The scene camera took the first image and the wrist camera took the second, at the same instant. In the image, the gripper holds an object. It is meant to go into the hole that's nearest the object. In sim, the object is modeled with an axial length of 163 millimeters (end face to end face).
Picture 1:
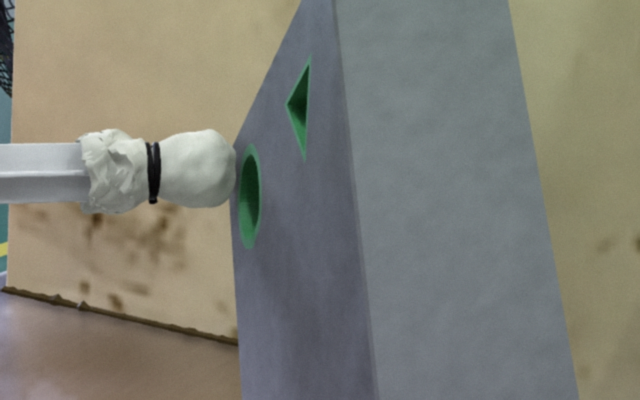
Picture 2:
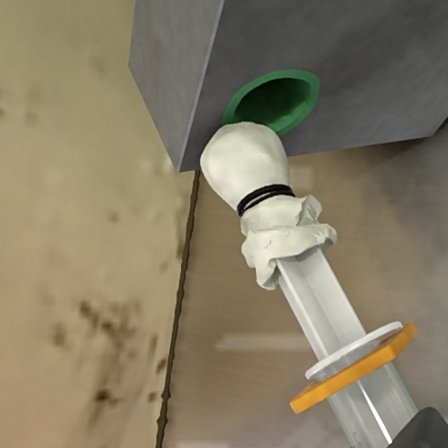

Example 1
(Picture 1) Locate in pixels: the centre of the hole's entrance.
(249, 197)

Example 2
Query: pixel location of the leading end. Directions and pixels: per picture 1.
(234, 169)

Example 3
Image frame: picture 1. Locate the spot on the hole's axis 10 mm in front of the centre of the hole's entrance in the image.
(207, 196)

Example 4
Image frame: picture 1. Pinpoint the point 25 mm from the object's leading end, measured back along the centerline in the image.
(131, 172)

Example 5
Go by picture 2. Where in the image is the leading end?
(231, 134)

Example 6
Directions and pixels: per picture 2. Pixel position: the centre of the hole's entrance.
(273, 107)

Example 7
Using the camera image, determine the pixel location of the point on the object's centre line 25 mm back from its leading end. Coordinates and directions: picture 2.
(277, 221)

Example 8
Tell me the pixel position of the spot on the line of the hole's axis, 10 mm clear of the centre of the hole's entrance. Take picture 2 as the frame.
(290, 140)

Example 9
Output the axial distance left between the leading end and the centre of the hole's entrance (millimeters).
1.6

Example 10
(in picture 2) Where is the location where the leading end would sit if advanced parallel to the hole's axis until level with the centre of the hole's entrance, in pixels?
(228, 129)

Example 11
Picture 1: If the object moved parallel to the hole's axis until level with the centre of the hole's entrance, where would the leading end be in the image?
(241, 170)

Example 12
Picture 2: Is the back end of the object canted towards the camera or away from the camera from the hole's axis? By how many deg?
2.8° away

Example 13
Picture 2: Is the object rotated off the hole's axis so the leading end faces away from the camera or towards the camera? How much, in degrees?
2.8° towards

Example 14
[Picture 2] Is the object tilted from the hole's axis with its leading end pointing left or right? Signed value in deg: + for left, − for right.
+1.3

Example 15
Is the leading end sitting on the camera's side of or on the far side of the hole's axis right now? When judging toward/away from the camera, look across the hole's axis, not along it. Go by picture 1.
far side

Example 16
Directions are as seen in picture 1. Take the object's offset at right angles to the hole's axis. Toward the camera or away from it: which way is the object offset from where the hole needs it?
Away
